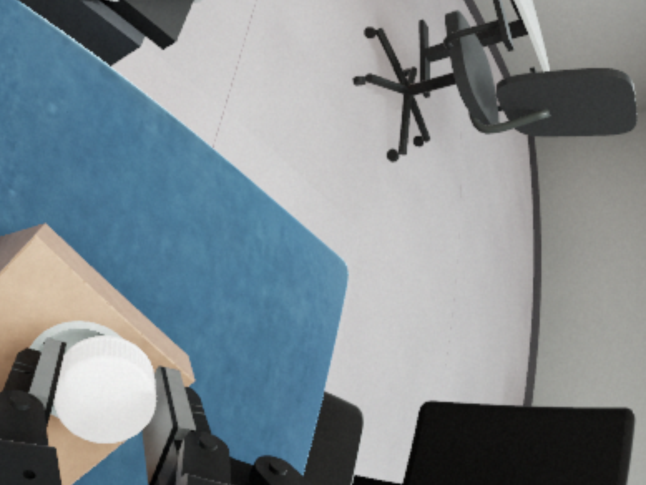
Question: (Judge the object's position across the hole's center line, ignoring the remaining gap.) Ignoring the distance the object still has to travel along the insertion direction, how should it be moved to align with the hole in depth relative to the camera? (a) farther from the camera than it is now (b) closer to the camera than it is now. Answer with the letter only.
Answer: a
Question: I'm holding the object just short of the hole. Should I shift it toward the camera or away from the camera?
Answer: I should shift it away from the camera.
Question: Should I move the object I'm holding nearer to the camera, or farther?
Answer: I should move it farther.
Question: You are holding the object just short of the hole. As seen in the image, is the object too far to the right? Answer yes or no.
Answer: Yes
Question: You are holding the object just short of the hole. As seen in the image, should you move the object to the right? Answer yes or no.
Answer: No
